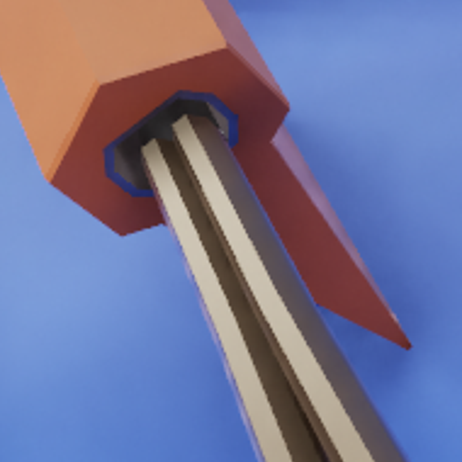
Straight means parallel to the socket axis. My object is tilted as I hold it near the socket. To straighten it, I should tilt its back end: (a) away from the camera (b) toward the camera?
a
